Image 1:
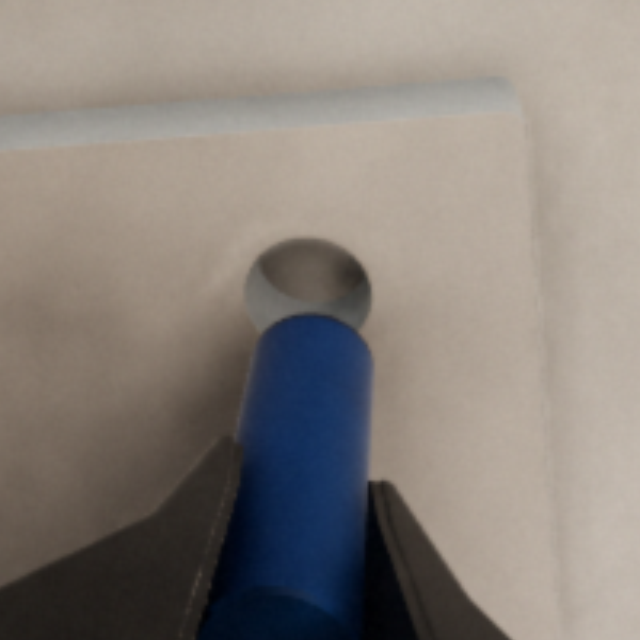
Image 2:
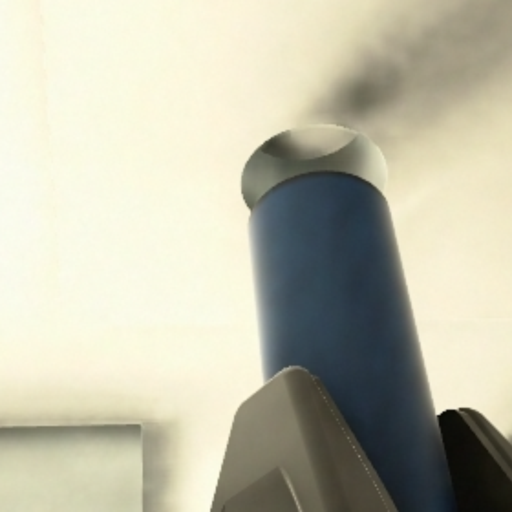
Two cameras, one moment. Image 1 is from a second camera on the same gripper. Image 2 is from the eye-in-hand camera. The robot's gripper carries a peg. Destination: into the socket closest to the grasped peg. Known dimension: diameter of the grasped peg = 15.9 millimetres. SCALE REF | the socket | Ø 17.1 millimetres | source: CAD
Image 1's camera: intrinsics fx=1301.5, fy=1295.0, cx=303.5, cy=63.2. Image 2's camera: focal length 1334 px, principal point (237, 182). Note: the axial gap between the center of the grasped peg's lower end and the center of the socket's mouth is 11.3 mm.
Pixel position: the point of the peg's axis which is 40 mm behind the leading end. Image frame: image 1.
(285, 582)
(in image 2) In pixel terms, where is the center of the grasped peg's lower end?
(318, 222)
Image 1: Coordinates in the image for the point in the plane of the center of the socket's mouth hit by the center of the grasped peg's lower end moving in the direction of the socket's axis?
(317, 321)
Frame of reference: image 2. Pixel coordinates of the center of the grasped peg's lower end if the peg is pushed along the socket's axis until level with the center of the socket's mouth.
(308, 155)
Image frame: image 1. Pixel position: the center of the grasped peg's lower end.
(312, 365)
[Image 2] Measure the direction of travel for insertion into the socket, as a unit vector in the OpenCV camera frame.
[-0.06, -0.66, 0.75]
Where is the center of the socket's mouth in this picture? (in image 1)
(307, 296)
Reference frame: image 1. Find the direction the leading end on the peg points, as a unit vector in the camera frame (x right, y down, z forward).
[0.07, -0.32, 0.94]
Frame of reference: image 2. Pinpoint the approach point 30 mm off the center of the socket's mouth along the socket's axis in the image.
(343, 377)
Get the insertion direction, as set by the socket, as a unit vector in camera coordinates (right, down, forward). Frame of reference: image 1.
[0.07, -0.31, 0.95]
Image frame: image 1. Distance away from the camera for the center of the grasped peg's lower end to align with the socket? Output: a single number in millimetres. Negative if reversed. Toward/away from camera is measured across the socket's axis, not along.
-3.7
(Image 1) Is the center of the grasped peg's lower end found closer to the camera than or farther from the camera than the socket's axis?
farther
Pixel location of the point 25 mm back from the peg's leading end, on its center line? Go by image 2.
(347, 399)
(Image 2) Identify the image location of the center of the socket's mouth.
(314, 181)
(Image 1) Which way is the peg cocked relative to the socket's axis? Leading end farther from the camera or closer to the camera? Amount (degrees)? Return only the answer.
closer, 1°
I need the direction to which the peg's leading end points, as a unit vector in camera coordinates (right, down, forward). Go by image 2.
[-0.06, -0.66, 0.75]
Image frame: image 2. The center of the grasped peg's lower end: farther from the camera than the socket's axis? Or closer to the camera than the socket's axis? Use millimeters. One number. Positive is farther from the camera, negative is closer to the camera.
-4.1
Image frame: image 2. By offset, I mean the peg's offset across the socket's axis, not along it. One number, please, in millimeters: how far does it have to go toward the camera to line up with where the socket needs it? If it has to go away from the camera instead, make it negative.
-4.1 mm
